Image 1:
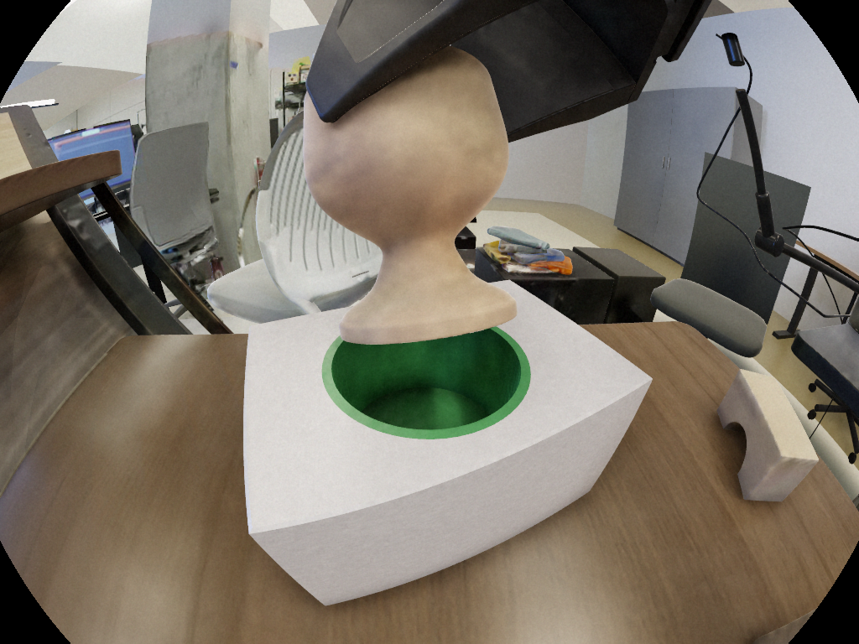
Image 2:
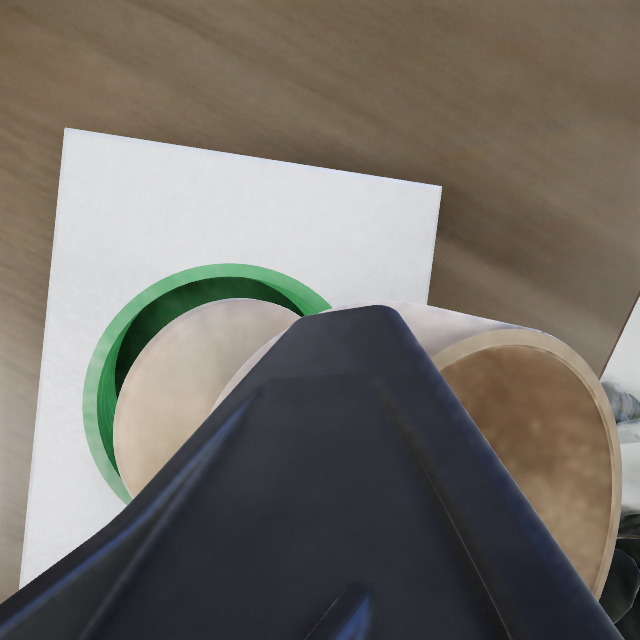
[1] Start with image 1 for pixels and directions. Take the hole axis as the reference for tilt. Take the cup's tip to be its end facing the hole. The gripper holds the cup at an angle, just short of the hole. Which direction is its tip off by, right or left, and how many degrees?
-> Right, 9.0 degrees
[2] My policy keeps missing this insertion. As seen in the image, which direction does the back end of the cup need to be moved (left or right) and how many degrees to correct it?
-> Right, 9.0 degrees
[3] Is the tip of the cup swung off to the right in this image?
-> Yes.
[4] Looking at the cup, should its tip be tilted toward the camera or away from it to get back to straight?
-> away
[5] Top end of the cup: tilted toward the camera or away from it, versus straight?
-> Away
